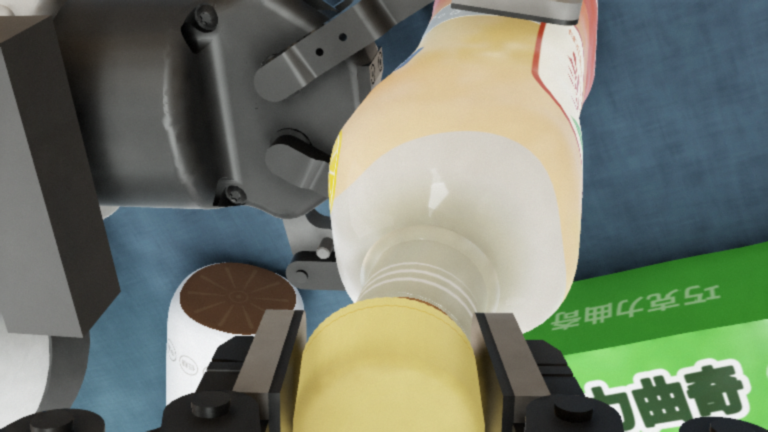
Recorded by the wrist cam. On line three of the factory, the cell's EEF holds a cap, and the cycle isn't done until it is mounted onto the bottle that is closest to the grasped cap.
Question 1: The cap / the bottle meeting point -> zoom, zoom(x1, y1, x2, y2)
zoom(270, 122, 580, 432)
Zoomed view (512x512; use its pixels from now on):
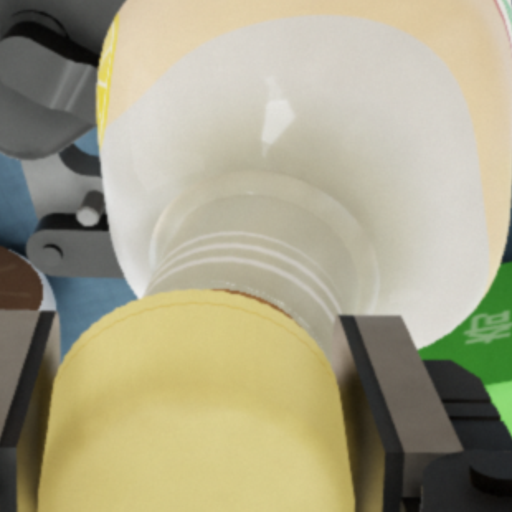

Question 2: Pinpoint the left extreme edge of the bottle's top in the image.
(125, 333)

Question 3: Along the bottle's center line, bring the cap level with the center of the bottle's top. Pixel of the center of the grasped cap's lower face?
(228, 318)

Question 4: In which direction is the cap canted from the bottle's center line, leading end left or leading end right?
left

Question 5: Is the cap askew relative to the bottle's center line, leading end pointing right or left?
left

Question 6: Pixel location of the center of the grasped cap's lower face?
(195, 413)

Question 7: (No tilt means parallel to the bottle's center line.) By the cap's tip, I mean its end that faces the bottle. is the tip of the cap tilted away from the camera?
yes

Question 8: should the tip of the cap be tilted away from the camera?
no

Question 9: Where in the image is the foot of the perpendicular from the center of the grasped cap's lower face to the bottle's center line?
(195, 467)

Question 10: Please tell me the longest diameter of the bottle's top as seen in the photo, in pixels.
219

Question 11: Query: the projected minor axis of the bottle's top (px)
169

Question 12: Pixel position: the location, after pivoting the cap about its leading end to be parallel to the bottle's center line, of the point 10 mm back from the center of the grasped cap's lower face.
(172, 477)

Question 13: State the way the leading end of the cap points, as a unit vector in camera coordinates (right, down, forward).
[0.00, -0.42, 0.91]

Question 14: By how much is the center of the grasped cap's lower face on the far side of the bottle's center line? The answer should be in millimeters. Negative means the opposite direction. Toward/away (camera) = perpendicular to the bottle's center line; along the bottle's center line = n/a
-7.2

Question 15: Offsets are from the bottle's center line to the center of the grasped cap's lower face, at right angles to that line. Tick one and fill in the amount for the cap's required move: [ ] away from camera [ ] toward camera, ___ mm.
Away from camera, 7.2 mm

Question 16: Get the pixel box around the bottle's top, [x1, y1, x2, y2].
[123, 279, 337, 455]

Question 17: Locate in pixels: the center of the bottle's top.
(228, 369)

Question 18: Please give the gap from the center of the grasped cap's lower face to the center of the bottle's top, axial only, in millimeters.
17.4
